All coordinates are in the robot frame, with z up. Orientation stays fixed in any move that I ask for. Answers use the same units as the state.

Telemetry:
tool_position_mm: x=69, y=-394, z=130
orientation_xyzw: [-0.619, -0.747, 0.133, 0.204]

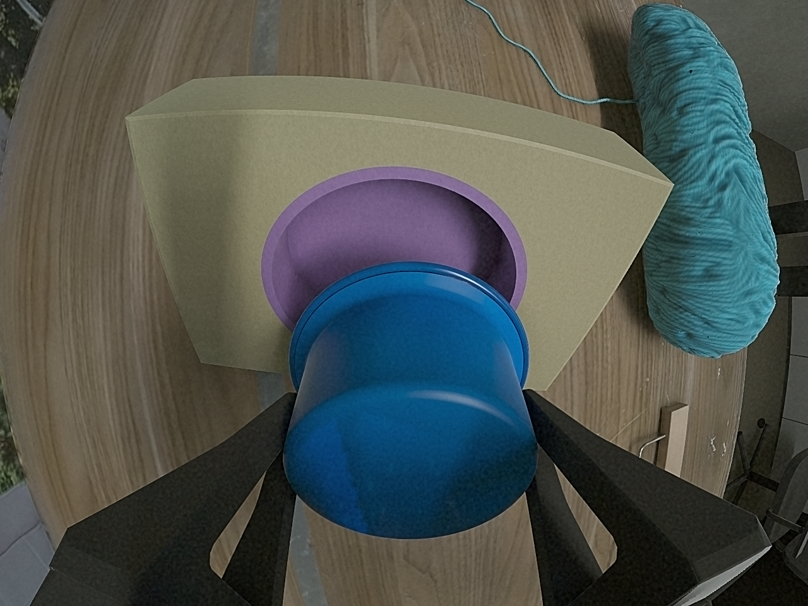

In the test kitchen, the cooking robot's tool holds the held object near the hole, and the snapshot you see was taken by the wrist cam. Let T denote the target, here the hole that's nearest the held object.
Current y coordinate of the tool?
-394 mm
